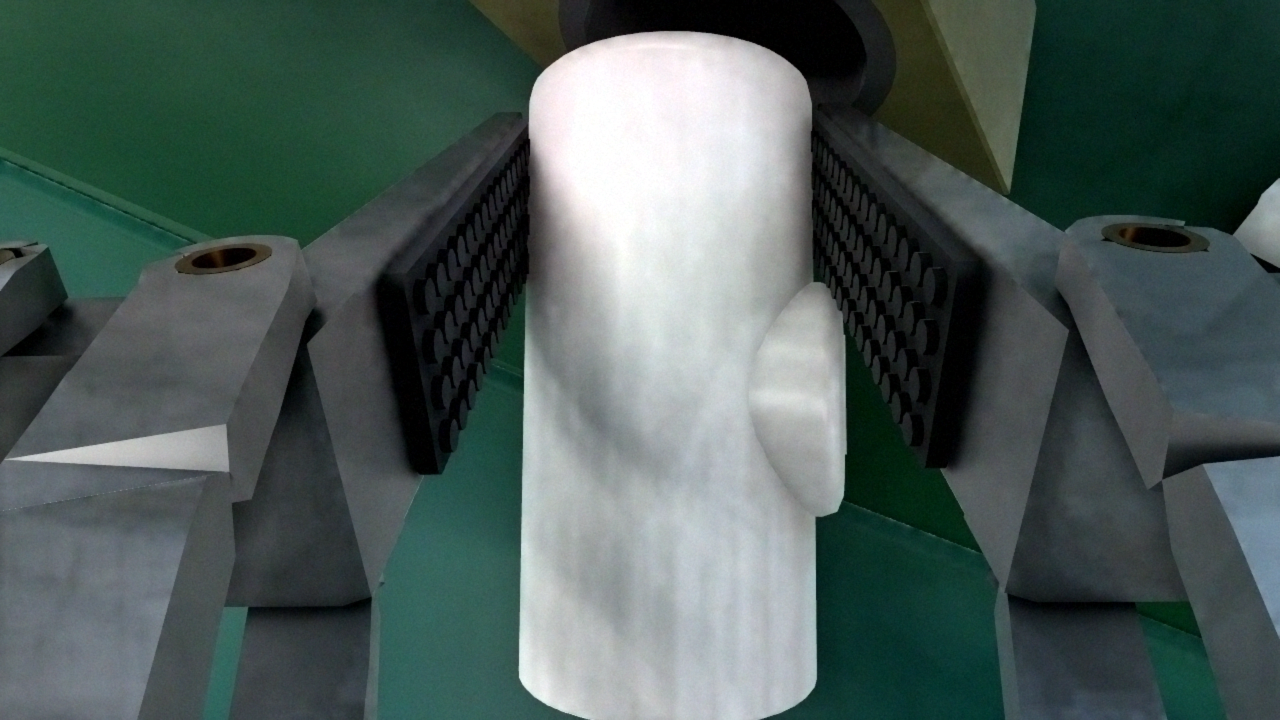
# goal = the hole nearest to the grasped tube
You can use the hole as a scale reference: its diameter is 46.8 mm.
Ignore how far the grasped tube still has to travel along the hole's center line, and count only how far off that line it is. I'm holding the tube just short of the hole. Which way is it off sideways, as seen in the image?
Left.
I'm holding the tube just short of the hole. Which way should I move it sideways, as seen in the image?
Right.
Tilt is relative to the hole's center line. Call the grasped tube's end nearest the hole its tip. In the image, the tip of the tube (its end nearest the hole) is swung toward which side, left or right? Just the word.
left
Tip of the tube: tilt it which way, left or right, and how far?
14° to the right
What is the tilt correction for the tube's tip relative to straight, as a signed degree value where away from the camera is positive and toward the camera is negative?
+8°
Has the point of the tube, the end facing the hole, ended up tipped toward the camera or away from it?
Toward the camera
